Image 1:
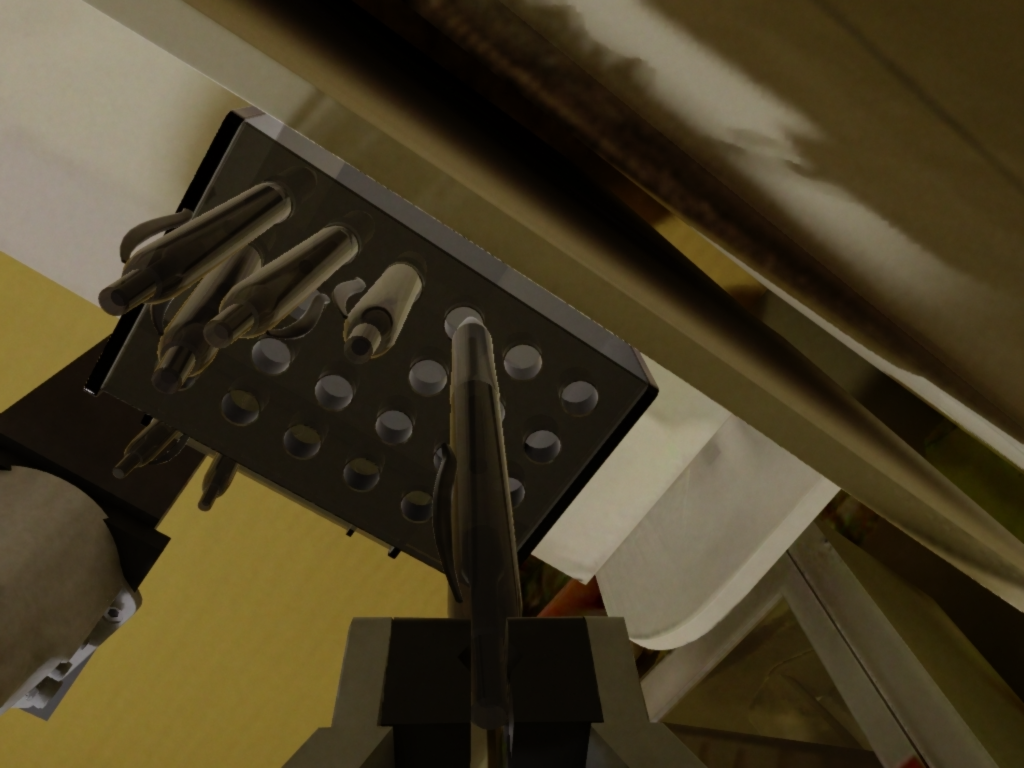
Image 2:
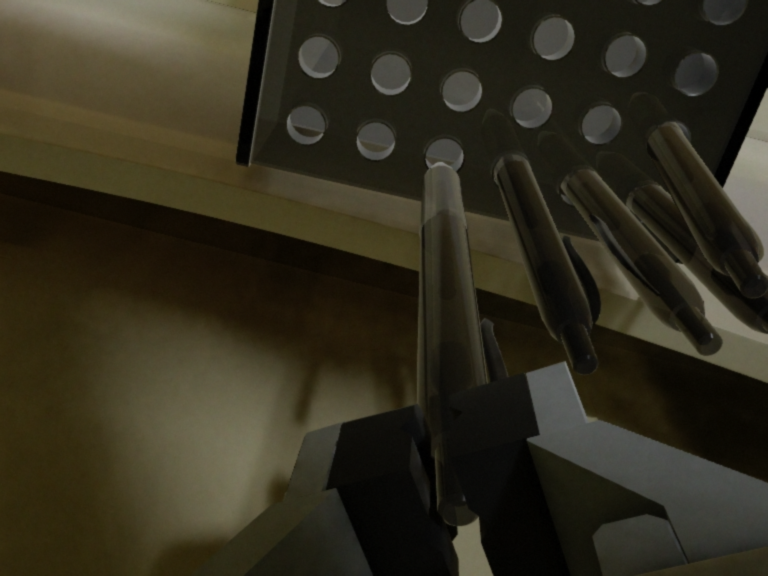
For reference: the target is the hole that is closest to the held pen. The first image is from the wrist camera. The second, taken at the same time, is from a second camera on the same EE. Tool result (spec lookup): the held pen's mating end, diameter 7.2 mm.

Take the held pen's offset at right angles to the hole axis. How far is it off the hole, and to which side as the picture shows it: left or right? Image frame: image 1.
2.0 mm to the right

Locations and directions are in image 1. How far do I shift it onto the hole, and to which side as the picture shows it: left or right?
2.0 mm to the left

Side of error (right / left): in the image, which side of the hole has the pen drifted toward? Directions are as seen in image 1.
Right

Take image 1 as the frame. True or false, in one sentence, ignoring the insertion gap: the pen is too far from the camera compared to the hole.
False, it is not too far from the camera.

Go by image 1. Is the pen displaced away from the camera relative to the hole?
No

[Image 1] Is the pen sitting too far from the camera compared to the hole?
No
